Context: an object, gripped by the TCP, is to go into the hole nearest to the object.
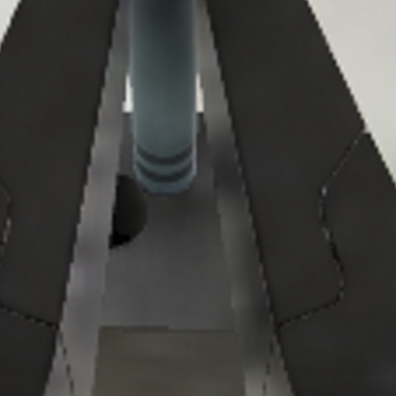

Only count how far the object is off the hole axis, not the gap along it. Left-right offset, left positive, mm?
-8.0 mm
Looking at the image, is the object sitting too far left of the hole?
No
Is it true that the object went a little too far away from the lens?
Yes
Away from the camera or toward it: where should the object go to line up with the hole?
Toward it
